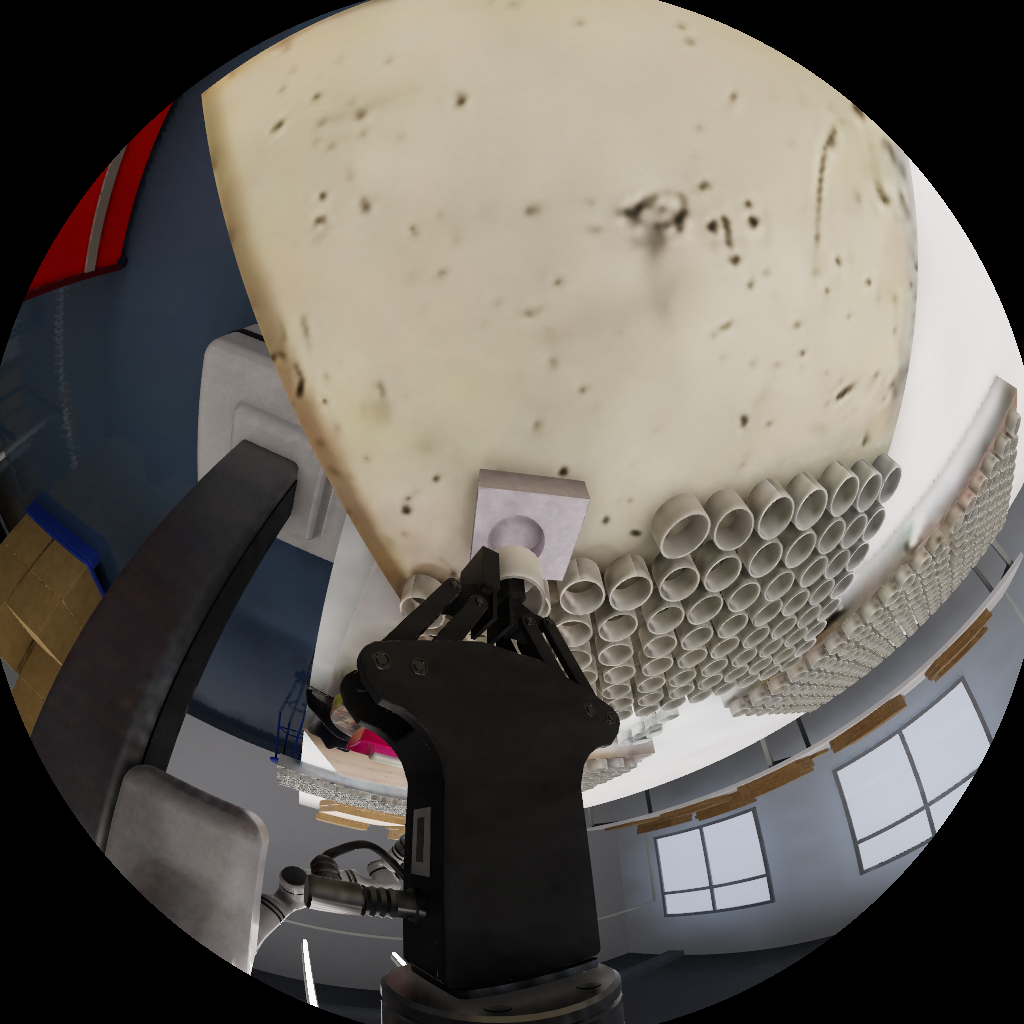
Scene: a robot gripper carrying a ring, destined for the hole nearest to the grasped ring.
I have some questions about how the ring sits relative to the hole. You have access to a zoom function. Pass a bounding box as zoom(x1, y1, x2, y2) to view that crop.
zoom(400, 470, 560, 630)
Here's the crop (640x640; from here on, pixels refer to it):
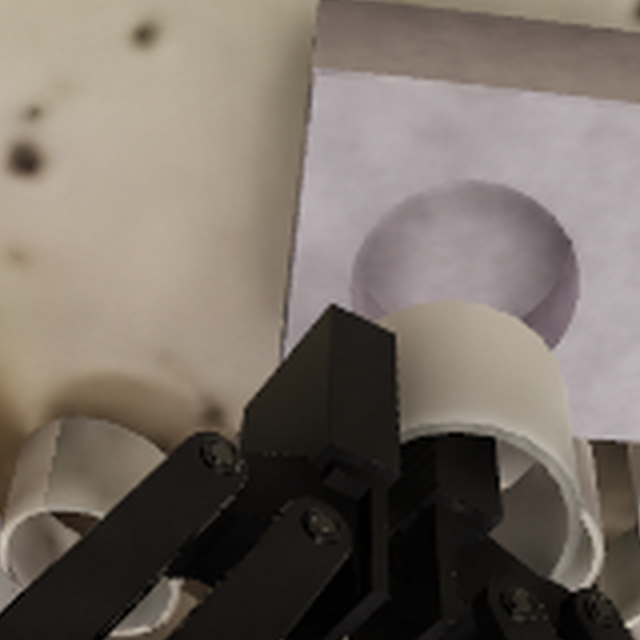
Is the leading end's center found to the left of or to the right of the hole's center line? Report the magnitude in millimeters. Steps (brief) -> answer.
Leading end at (443, 414), hole at (464, 293)
Gap along the axis ≈ 24.3 mm
Pushed straight in, it lands at (439, 272)
Its miss has a component of 24.7 px to the left
Scale that way ≈ 7.99 px/mm
Offset = 24.7 / 7.99 = 3.1 mm
Answer: left, 3.1 mm
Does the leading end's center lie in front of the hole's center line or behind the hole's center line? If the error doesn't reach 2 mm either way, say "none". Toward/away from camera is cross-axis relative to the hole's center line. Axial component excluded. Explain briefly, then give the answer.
Leading end at (443, 414), hole at (464, 293)
Gap along the axis ≈ 24.3 mm
Pushed straight in, it lands at (439, 272)
Its miss has a component of 22.4 px toward the viewer
Scale that way ≈ 5.97 px/mm
Offset = 22.4 / 5.97 = 3.8 mm
Answer: in front
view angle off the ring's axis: 46°
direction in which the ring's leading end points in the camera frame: [-0.03, -0.59, 0.81]
